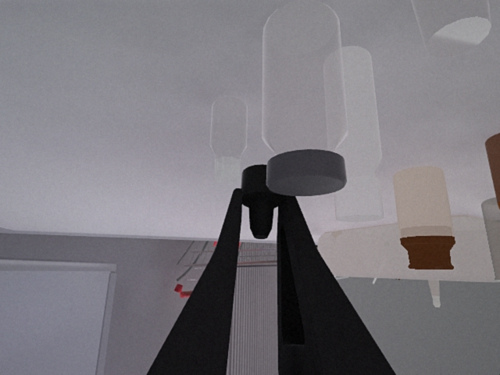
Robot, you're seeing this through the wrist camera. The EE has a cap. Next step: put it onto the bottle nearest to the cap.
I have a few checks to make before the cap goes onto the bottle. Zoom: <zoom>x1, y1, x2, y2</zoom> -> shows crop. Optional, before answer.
<zoom>180, 110, 350, 280</zoom>
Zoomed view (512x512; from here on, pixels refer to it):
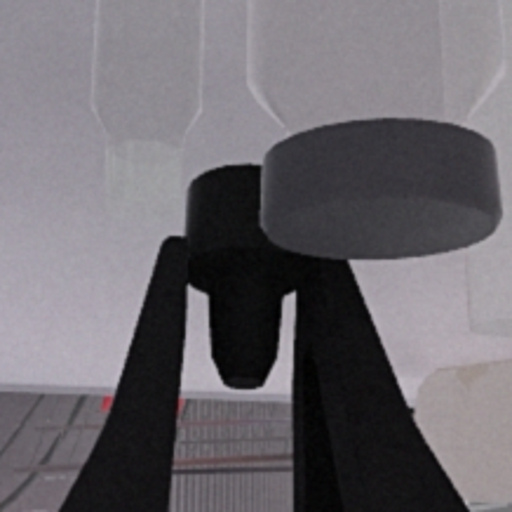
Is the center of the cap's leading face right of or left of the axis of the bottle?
right
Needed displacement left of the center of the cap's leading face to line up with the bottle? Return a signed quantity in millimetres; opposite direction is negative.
16.7
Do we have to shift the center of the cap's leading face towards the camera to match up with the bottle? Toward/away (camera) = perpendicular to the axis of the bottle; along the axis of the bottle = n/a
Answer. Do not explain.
no
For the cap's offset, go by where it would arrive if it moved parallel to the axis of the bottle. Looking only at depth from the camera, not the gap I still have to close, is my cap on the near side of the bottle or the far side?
It's on the near side.
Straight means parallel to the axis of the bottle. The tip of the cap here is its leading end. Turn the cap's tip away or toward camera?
toward
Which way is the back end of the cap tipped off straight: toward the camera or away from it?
The back end is tipped toward the camera.
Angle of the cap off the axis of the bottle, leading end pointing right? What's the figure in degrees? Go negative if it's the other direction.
1
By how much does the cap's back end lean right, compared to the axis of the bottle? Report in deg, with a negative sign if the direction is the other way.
-1
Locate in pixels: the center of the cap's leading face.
(247, 195)
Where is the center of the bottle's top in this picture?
(143, 210)
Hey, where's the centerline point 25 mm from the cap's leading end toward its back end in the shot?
(246, 354)
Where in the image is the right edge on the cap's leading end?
(308, 197)
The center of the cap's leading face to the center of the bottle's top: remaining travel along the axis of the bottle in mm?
3.6 mm
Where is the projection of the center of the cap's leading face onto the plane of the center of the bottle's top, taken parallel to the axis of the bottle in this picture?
(247, 172)
